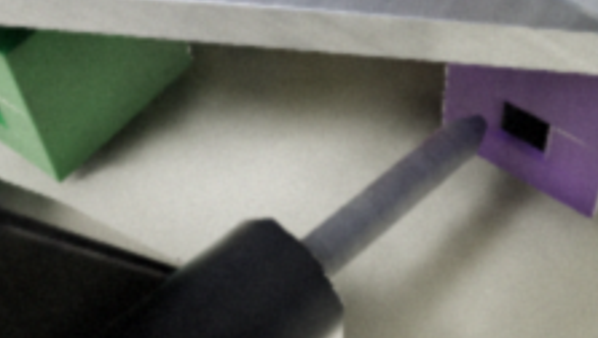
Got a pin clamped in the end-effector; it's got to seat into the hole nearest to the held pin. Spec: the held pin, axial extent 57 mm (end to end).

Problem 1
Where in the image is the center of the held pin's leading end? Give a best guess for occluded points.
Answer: x=482, y=121

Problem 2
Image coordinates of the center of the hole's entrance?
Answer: x=522, y=129

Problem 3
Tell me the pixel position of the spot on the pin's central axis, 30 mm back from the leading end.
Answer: x=289, y=281

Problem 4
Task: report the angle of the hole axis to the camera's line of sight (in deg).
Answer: 56.6°

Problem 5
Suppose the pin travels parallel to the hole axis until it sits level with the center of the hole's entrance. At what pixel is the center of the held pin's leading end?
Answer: x=499, y=99

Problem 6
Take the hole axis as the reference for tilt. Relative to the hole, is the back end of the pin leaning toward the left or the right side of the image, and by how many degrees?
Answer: Toward the left side, 9.4 degrees

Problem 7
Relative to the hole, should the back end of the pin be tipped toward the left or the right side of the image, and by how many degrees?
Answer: Toward the right side, 9.4 degrees

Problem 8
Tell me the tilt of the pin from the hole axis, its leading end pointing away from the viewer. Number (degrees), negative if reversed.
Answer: 3.8

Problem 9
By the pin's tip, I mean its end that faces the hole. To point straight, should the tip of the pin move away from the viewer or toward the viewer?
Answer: toward

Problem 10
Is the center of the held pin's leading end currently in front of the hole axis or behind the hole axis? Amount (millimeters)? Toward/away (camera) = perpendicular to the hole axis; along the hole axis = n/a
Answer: in front, 2.0 mm

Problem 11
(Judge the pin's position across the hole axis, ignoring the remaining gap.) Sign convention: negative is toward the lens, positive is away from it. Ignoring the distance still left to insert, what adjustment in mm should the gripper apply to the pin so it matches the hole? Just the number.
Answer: 2.0

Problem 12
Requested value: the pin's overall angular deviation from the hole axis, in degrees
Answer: 10.2°
